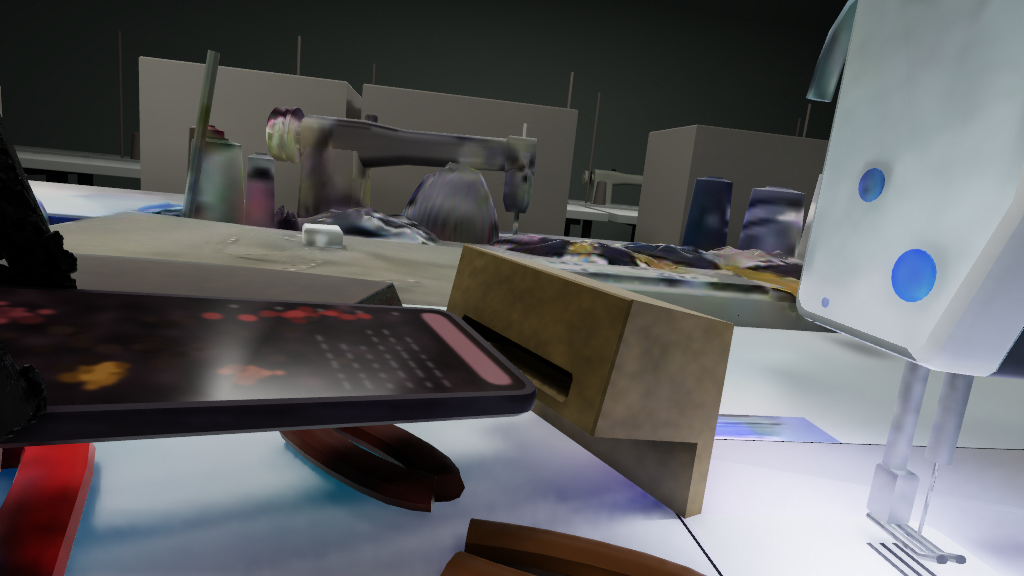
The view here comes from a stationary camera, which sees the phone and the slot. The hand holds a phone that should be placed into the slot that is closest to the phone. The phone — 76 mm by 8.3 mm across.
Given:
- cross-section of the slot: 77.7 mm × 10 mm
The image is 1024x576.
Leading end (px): (491, 355)
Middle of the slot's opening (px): (506, 352)
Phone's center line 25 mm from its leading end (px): (429, 354)
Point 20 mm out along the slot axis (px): (460, 345)
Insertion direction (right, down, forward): [0.81, 0.18, 0.55]
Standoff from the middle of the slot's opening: 4.4 mm
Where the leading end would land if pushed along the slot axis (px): (501, 356)

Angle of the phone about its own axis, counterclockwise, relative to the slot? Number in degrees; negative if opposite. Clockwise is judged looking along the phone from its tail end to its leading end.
-7

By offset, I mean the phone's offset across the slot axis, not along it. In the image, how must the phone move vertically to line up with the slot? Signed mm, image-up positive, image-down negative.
+1.7 mm

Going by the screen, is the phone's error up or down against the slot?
The error is down on the screen.

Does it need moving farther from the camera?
No.

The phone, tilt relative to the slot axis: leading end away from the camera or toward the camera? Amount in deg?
Toward, 1 degree

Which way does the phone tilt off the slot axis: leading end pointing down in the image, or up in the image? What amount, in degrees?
Up, 7 degrees

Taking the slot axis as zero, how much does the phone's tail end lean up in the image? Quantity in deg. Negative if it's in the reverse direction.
-7
